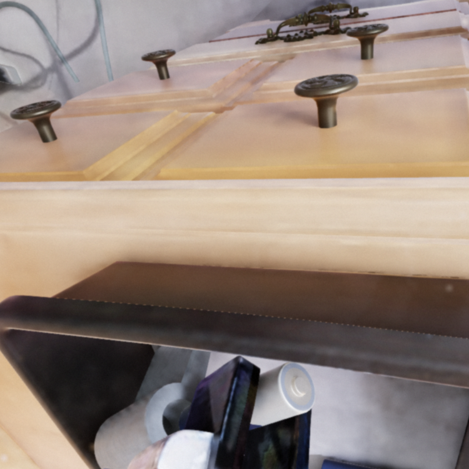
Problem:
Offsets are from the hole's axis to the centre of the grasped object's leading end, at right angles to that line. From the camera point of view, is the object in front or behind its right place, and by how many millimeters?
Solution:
Behind, 3.9 mm

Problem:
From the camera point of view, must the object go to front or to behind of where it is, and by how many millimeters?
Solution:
To front, 3.9 mm

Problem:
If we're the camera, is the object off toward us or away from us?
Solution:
away from us

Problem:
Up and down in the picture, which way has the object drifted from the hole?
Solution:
Down

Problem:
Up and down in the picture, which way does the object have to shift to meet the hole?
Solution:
Up
